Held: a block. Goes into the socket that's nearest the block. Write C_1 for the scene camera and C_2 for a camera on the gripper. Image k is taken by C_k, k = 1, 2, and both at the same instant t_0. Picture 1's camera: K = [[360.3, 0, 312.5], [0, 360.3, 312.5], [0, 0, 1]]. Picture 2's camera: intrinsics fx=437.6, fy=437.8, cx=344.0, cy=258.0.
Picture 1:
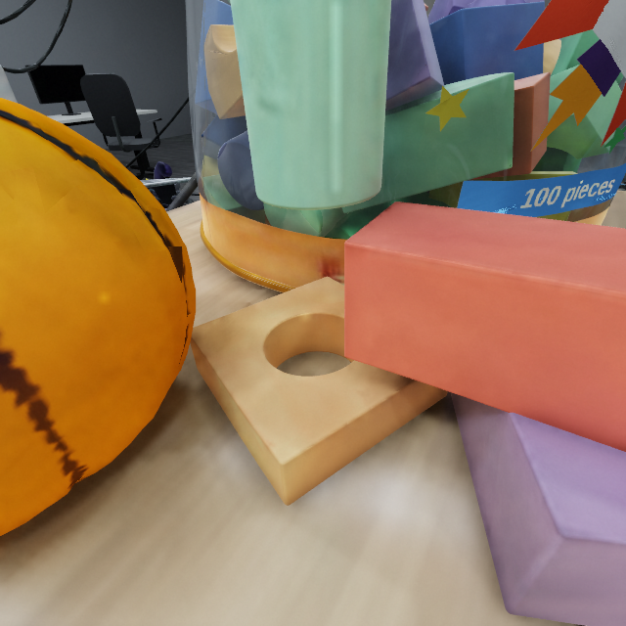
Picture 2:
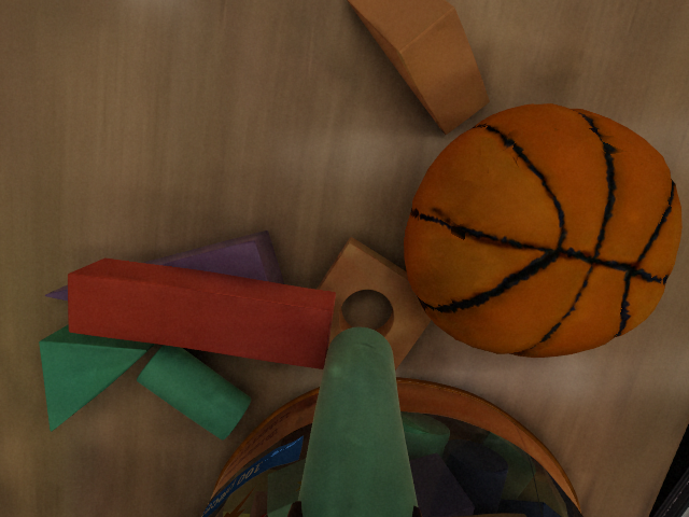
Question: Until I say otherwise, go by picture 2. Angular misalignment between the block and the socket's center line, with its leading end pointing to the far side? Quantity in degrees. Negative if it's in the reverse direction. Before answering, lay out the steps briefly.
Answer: If it were straight, the block would be seen about 27° from end-on
It's seen about 26° from end-on
Its tail end leans 27 - 26 = 1° to the near side, so its leading end points to the far side
Final answer: 1
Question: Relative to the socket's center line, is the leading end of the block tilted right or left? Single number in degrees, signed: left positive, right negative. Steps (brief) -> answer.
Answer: Leading end at (359,357)
50 mm back along its center line: (359,406)
If it were straight, that would be at (357,408)
The difference has a component of 1.9 px right
At about 2.23 px/mm, that's 1.9 / 2.23 = 0.9 mm
Its tail end leans asin(0.9 / 50) = 1° that way, so its leading end points left
Final answer: 1
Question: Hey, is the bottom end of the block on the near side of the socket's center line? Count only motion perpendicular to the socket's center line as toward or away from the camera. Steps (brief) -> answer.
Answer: Picture 2: leading end at (359,357), socket at (366,316)
Picture 1: leading end at (318,191), socket at (313,341)
Let g be the gap along the axis, d the offset away from picture 2's camera, and s the offset to the right in picture 2
s ≈ -2.6 mm
In picture 2 it looks 22.7 mm out along the axis: 0.37 g + 0.93 d + 0.01 s = 22.7
In picture 1 it looks 44.9 mm out along the axis: 0.79 g + 0.55 d + 0.26 s = 44.9
Solving: g = 56.3 mm, d = 2.1 mm
Final answer: No
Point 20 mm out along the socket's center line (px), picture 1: (311,296)
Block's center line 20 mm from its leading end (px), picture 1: (314,115)
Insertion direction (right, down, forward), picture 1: [0.04, 0.83, 0.55]
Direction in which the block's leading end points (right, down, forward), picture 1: [0.06, 0.83, 0.56]
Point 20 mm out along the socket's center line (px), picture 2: (365,328)
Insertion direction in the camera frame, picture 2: [0.06, -0.24, 0.97]
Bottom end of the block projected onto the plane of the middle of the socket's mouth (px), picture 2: (362,319)
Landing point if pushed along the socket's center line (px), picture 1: (322,339)
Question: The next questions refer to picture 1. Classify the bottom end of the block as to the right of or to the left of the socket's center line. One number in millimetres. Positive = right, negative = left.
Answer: 3.4
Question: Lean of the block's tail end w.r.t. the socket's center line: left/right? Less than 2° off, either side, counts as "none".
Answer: none
